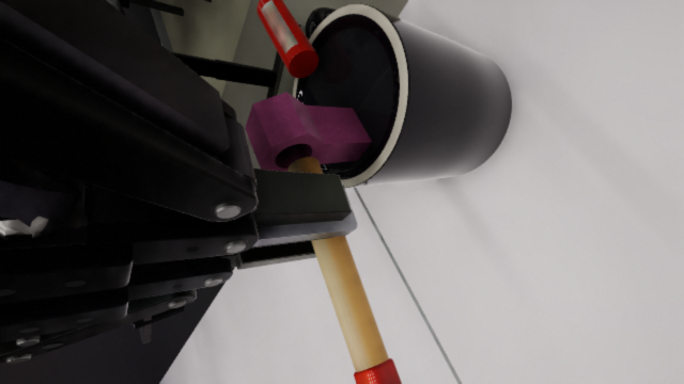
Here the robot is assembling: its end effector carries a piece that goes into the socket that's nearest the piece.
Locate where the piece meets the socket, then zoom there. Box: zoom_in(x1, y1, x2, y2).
zoom_in(210, 100, 410, 300)
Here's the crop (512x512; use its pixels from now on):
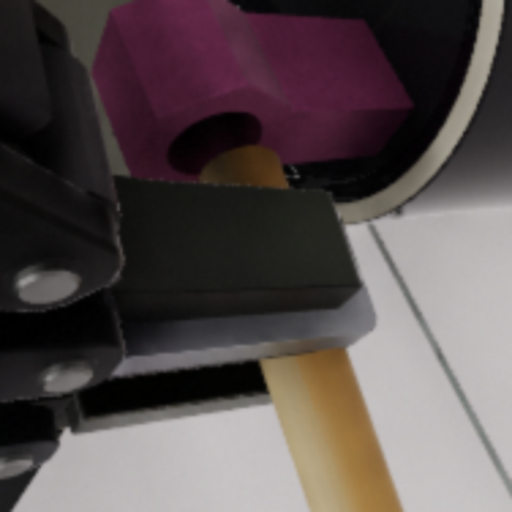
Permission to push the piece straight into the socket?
No. Tilt the piece's tail end 5° to the right and 3° away from the viewer, pivoting on its leading end. Move the piece 1.6 mm to the left and 8.6 mm toward the viewer. Then push it straight in.
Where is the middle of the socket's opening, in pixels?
(215, 144)
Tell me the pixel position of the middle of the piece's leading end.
(239, 171)
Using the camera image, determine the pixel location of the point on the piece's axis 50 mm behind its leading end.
(346, 481)
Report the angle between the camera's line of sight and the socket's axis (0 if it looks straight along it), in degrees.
59°
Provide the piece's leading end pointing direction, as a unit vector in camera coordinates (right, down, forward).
[-0.33, -0.84, 0.42]
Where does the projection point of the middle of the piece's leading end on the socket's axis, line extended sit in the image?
(218, 149)
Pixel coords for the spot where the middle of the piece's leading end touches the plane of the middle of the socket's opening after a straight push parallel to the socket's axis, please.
(237, 166)
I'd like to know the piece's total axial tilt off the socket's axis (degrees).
5°
